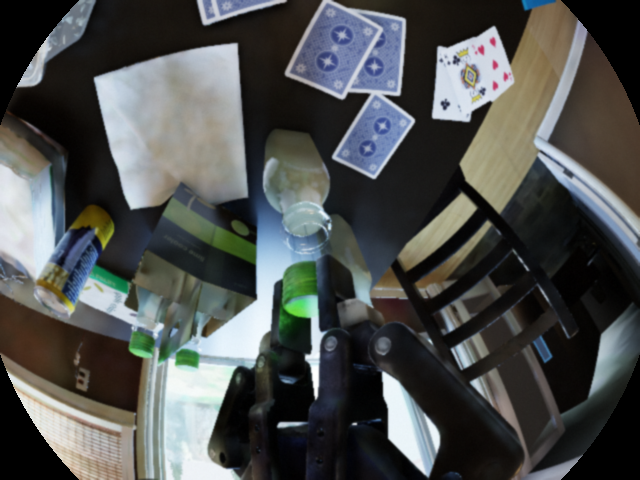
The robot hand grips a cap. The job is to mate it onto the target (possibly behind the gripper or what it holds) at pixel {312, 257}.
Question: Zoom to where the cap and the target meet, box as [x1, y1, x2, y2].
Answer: [280, 220, 380, 320]
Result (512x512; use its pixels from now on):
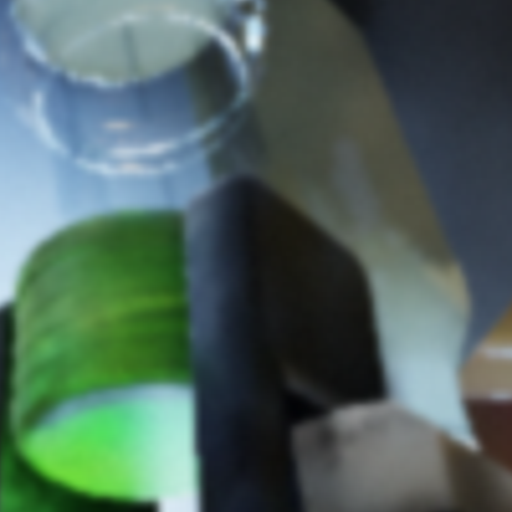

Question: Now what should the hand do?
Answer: Swing the cap's rear end 7 degrees right and 3 degrees closer to the camera, pivoting on its leading end. Move the cap 3.6 mm right and 9.4 mm closer to the camera. Then push it straight on.

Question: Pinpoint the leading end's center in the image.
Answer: (146, 287)

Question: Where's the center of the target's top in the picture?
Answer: (165, 191)

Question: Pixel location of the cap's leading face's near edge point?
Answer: (127, 206)

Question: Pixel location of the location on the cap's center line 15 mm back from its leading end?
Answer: (152, 420)

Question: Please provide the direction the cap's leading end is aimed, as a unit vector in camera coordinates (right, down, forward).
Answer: [-0.06, -0.72, 0.69]

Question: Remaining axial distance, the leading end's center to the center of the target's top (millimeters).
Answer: 3.5 mm

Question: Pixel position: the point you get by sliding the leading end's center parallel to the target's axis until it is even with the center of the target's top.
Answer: (141, 260)

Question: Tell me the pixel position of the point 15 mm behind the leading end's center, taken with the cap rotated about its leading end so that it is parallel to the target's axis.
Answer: (171, 413)
